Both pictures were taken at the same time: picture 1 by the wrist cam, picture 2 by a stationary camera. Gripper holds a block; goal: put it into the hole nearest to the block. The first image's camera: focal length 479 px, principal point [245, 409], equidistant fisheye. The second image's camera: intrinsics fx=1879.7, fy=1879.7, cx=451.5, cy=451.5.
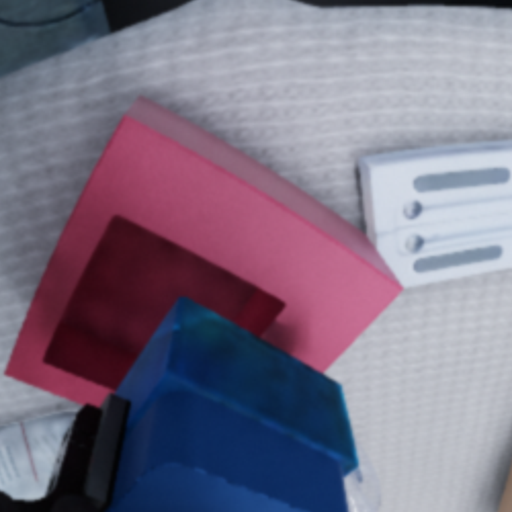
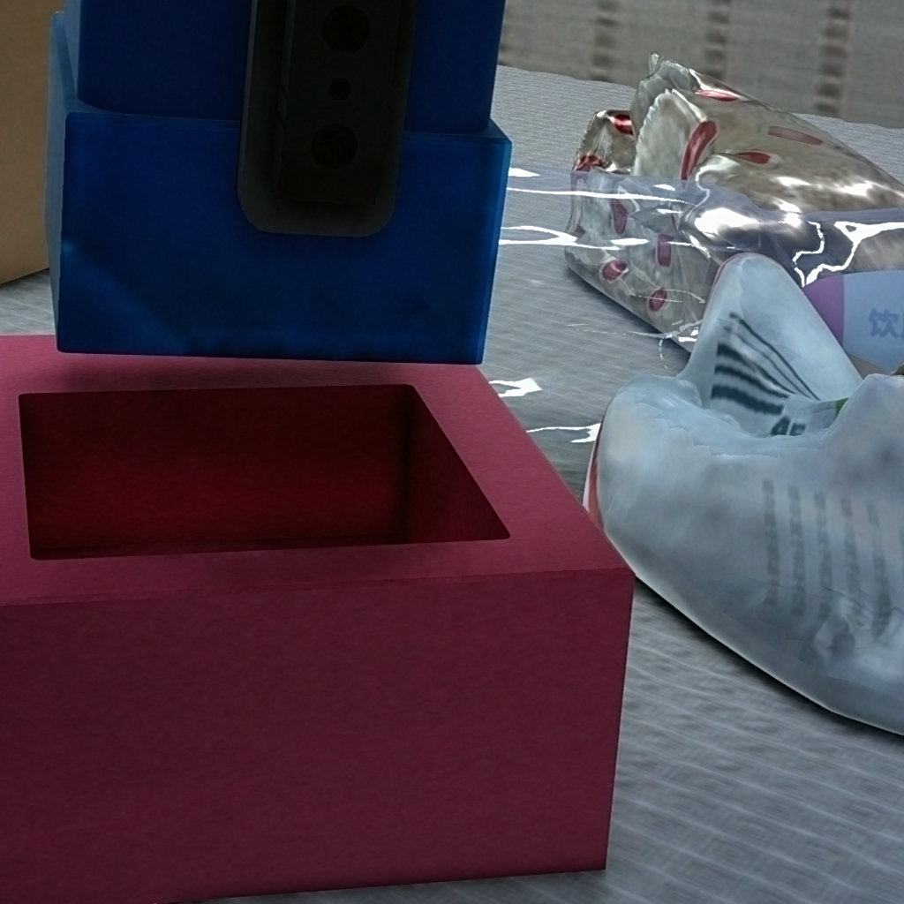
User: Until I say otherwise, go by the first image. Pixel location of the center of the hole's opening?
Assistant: [157, 332]

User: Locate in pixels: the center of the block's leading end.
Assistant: [214, 403]

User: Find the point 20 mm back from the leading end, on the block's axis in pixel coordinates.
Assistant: [212, 446]

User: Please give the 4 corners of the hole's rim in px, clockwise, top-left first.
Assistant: [114, 213], [288, 303], [191, 420], [41, 361]

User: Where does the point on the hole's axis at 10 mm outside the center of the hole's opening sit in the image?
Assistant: [156, 348]

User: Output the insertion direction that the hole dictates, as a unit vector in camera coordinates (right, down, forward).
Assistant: [-0.10, -0.70, 0.70]

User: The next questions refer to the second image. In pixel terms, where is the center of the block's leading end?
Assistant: [249, 283]

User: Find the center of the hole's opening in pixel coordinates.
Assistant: [246, 460]

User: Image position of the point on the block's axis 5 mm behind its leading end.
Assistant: [252, 255]

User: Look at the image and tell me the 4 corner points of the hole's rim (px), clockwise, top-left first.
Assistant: [18, 393], [412, 384], [513, 539], [30, 560]

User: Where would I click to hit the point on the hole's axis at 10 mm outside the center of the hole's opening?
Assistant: [247, 400]

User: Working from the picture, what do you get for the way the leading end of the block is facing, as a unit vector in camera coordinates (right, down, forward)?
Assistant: [-0.12, 0.90, 0.41]

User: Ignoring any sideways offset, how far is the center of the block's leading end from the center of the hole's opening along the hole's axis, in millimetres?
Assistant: 21.2 mm

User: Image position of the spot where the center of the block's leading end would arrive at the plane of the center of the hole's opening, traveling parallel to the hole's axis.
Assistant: [247, 404]

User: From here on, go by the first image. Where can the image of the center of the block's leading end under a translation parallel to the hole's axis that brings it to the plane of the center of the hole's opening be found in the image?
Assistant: [211, 365]

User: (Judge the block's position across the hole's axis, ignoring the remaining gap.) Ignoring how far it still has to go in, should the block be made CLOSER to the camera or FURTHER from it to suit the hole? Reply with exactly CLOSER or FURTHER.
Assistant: CLOSER

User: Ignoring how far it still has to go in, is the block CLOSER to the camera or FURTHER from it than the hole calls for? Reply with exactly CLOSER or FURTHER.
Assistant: FURTHER

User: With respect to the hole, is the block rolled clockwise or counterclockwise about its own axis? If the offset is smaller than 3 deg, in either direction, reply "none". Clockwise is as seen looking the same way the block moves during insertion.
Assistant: none

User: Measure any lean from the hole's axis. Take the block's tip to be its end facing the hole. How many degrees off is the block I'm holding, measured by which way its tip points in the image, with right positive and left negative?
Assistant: 5°

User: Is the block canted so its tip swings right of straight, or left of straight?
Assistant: Right
